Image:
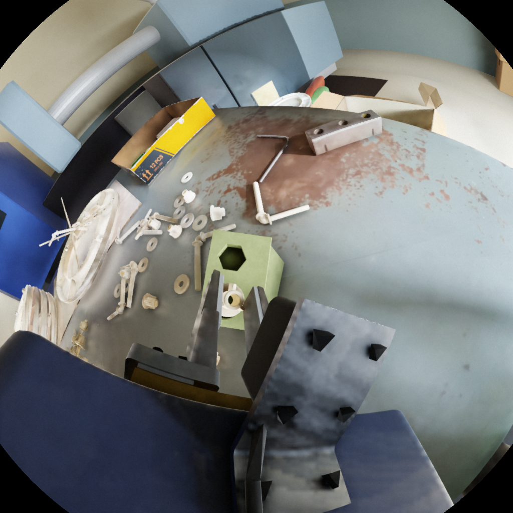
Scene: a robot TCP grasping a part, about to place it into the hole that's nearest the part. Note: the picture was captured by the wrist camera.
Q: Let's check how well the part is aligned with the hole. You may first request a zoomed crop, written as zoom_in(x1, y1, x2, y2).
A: zoom_in(180, 240, 280, 340)
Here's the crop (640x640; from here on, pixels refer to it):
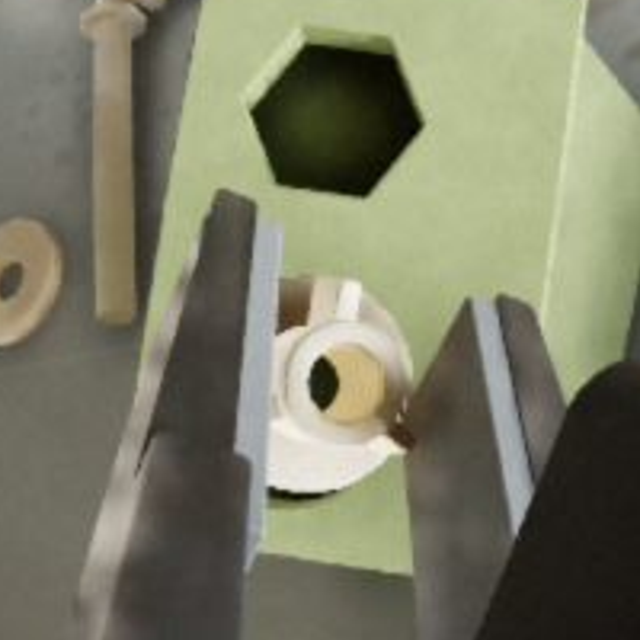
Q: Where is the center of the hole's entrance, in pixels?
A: (284, 413)
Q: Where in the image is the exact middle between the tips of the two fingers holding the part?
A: (343, 324)
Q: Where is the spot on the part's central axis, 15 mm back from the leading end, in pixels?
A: (337, 383)
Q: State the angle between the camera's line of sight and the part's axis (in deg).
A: 13°
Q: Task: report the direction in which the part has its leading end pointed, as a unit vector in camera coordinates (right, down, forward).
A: [-0.34, 0.19, 0.92]
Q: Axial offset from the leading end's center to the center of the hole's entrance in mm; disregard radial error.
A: Unclear when looking along the axis: roughly 14 to 33 mm. A look from the side would settle it.
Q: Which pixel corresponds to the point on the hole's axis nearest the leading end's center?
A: (261, 421)
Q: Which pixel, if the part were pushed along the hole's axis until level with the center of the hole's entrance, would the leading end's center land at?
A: (322, 380)
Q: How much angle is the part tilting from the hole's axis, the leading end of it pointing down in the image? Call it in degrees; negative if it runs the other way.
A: 1
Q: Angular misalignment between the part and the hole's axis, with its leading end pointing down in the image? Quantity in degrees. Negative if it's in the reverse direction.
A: 1
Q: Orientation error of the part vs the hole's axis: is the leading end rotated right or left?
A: left
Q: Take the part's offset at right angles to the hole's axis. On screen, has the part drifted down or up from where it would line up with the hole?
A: Up
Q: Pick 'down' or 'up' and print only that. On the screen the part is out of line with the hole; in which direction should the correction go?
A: down
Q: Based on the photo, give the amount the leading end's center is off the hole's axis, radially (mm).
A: 6.4 mm
